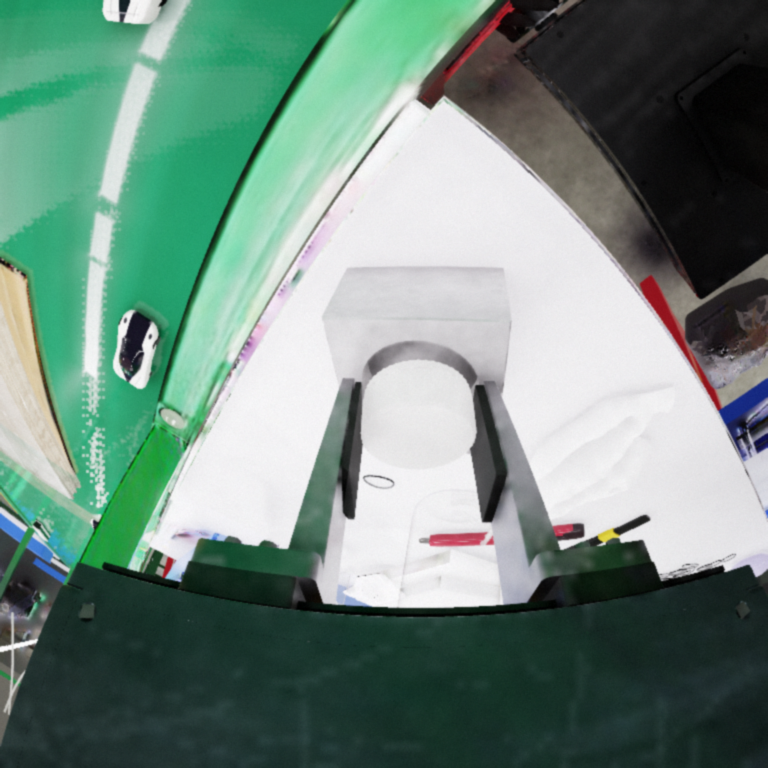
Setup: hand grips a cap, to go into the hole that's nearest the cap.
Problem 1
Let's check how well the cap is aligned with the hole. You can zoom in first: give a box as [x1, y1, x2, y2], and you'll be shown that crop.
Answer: [320, 290, 550, 520]
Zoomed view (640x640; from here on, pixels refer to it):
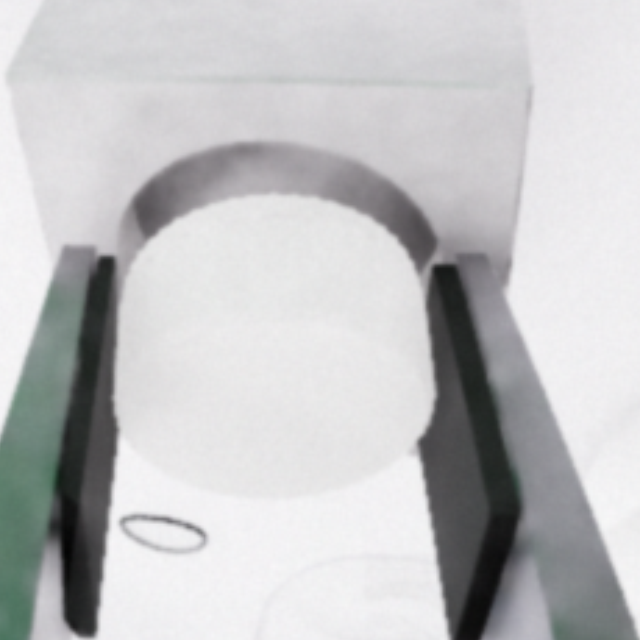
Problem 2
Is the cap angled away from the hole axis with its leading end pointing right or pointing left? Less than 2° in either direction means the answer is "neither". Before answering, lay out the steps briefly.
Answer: Leading end at (271, 302)
10 mm back along its center line: (273, 363)
If it were straight, that would be at (262, 361)
The difference has a component of 11.2 px right
At about 8.15 px/mm, that's 11.2 / 8.15 = 1.4 mm
Its back end leans asin(1.4 / 10) = 8° that way, so its leading end points left
Answer: Left
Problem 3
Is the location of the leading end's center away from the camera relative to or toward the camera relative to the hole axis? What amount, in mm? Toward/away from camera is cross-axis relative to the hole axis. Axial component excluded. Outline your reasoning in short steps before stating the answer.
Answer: Leading end at (271, 302), hole at (278, 271)
Gap along the axis ≈ 3.4 mm
Pushed straight in, it lands at (274, 283)
Its miss has a component of 12.8 px away from the camera
Scale that way ≈ 5.41 px/mm
Offset = 12.8 / 5.41 = 2.4 mm
Answer: Away, 2.4 mm
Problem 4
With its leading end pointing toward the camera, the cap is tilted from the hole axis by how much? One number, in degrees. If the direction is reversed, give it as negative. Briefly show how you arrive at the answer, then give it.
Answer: If it were straight, the cap would be seen about 47° from end-on
It's seen about 48° from end-on
Its back end leans 48 - 47 = 1° away from the camera, so its leading end points toward the camera
Answer: 1
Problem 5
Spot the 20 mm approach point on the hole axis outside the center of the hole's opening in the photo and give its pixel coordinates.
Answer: (259, 390)
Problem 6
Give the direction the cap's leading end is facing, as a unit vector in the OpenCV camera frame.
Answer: [0.03, -0.72, 0.69]
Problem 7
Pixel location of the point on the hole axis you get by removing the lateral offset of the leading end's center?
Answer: (275, 290)
